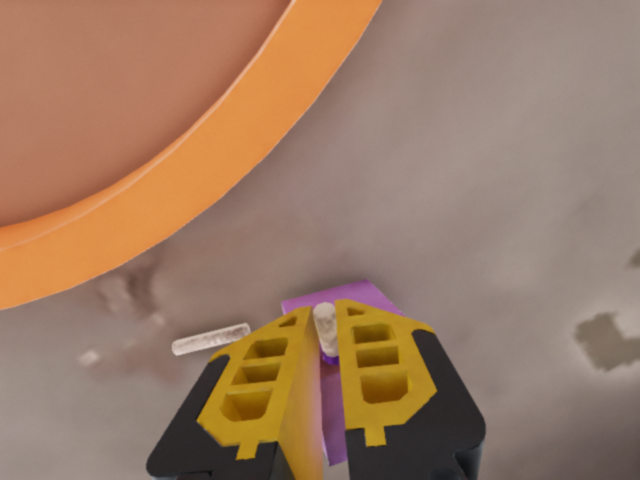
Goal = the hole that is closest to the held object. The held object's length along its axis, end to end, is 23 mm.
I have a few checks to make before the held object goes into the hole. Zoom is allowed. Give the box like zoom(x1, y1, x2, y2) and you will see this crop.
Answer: zoom(270, 270, 410, 410)
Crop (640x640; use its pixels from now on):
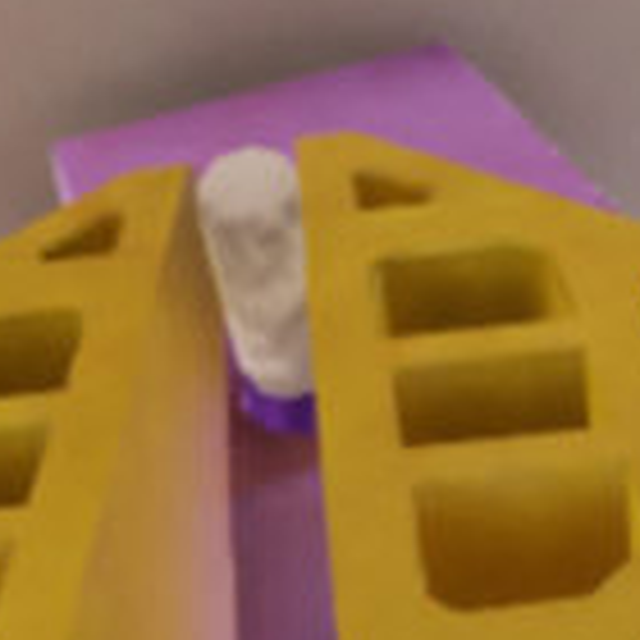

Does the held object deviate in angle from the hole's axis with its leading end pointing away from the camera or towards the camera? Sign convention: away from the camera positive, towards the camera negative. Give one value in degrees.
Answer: 23

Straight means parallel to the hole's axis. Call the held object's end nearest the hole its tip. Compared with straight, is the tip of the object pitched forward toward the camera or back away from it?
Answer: The tip is pitched back away from the camera.

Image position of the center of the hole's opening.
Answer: (316, 385)

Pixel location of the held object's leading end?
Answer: (290, 361)

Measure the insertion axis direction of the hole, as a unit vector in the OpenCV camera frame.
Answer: [0.16, 0.94, 0.31]

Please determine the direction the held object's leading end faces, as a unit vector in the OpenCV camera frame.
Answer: [0.16, 0.74, 0.66]

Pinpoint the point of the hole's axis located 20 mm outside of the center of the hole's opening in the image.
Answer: (279, 163)

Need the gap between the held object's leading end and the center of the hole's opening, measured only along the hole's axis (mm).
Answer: 2.2 mm

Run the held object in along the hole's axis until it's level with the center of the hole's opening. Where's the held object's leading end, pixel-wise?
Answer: (294, 385)

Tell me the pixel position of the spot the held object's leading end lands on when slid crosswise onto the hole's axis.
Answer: (312, 362)
